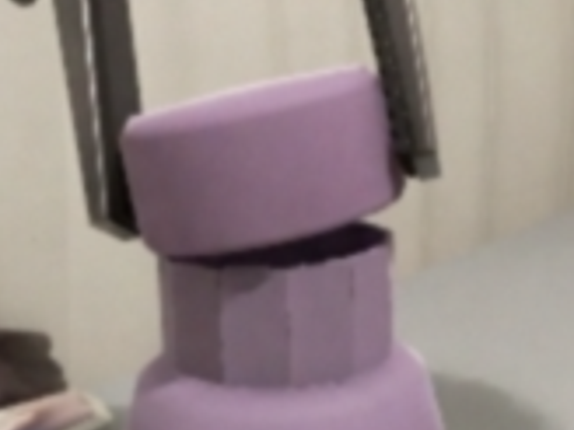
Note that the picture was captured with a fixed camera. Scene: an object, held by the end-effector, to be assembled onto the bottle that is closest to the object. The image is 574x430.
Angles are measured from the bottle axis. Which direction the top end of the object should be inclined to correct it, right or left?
It should be inclined to the right.
